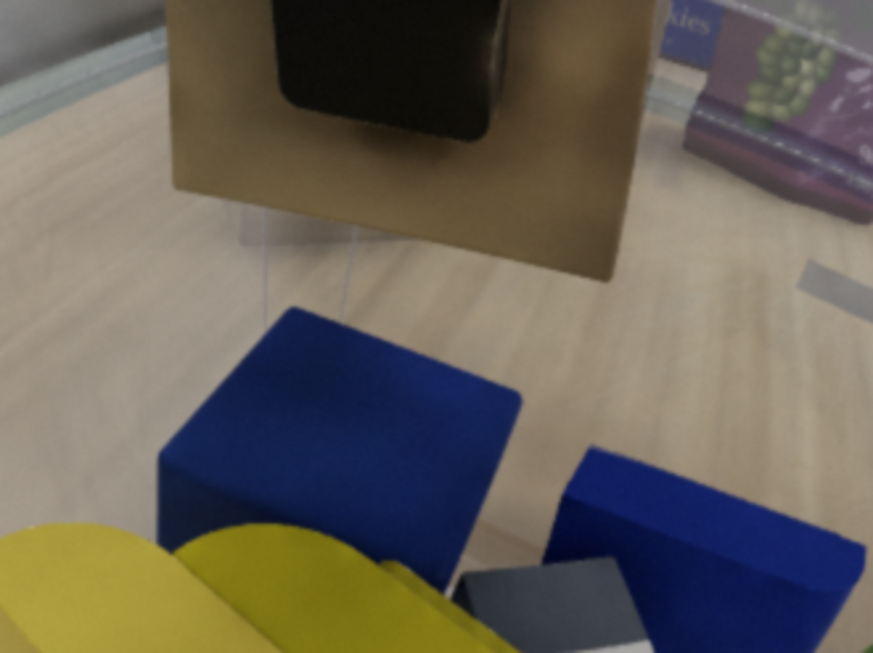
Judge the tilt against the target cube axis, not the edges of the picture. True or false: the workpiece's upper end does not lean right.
true

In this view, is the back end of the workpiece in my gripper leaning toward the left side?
Yes

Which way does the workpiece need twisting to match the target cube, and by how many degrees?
Counterclockwise, 4°

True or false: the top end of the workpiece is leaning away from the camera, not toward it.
True

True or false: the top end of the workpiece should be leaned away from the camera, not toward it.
False

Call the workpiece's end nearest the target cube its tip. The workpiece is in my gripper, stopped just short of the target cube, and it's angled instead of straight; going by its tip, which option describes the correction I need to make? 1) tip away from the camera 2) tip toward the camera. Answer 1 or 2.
1

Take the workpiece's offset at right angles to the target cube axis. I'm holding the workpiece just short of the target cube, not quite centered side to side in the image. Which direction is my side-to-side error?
Rightward.

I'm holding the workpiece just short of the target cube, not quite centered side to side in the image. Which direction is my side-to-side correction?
Leftward.

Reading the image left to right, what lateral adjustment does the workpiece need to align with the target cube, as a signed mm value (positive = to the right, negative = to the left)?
-2.4 mm
